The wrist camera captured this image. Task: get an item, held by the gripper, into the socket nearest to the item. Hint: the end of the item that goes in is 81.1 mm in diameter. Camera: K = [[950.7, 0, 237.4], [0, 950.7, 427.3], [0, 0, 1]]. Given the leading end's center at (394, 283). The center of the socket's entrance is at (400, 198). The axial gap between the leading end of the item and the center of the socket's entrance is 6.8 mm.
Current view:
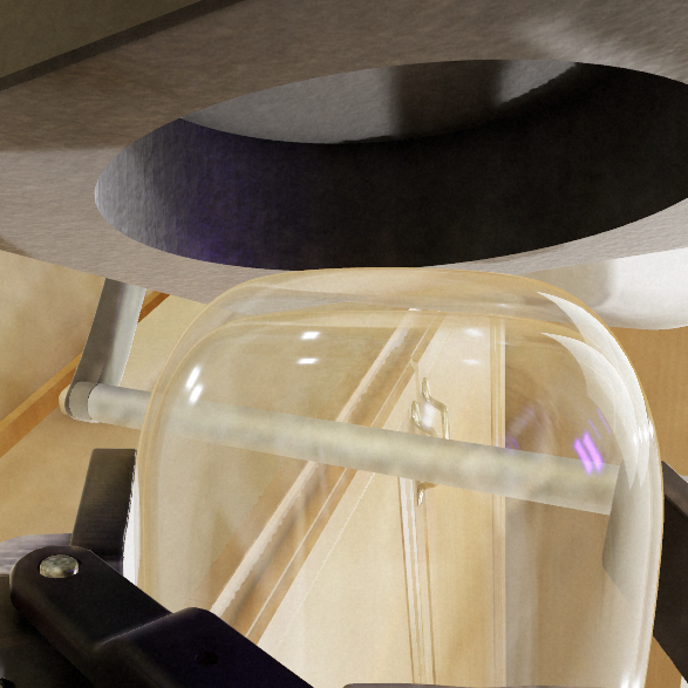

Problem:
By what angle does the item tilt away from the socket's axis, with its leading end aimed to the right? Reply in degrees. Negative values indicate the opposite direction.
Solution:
4.6
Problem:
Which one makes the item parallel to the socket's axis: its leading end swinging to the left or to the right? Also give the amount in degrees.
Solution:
4.6° left
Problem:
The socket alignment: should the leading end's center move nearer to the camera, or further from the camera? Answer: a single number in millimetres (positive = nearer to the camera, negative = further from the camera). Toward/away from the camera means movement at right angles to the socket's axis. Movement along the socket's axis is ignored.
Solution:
23.1
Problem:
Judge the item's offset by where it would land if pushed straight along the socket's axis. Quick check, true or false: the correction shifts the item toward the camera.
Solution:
True
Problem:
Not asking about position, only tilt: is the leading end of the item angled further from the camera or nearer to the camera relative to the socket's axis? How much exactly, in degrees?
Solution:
6.2° nearer
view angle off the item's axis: 83.9°
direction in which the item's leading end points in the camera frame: [0.03, -1.00, -0.05]
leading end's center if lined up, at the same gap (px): (402, 246)
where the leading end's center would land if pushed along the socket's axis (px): (392, 242)
